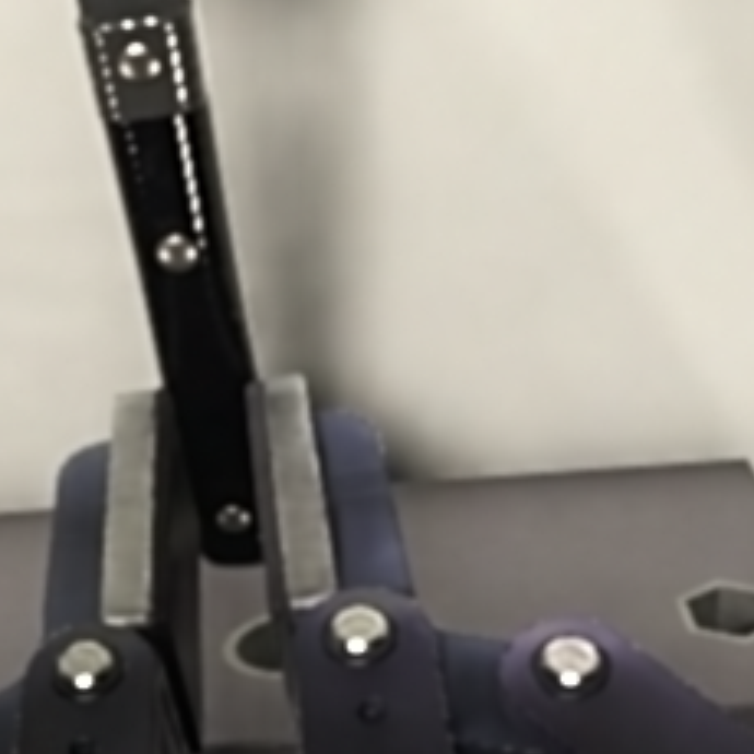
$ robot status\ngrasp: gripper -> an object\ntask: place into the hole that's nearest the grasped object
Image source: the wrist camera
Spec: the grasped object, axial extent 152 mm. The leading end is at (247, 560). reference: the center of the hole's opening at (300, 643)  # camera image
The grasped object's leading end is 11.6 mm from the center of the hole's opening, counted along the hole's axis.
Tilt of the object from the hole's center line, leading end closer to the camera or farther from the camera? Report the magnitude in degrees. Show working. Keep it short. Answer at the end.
If it were straight, the object would be seen about 61° from end-on
It's seen about 42° from end-on
Its back end leans 61 - 42 = 19° closer to the camera, so its leading end points farther from the camera
Answer: 19° farther
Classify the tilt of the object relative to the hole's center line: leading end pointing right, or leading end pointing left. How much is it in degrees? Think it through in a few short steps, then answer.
Leading end at (247, 560)
50 mm back along its center line: (183, 247)
If it were straight, that would be at (199, 187)
The difference has a component of 19.6 px left
At about 9.02 px/mm, that's 19.6 / 9.02 = 2.2 mm
Its back end leans asin(2.2 / 50) = 3° that way, so its leading end points right
Answer: 3° right
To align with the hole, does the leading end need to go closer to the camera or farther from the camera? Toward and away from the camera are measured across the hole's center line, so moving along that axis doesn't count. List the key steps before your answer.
Leading end at (247, 560), hole at (300, 643)
Gap along the axis ≈ 11.6 mm
Pushed straight in, it lands at (257, 633)
Its miss has a component of 14.4 px farther from the camera
Scale that way ≈ 4.03 px/mm
Offset = 14.4 / 4.03 = 3.6 mm
Answer: Closer
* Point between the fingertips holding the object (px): (224, 446)
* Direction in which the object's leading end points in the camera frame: [0.11, 0.68, 0.72]
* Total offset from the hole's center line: 6.7 mm
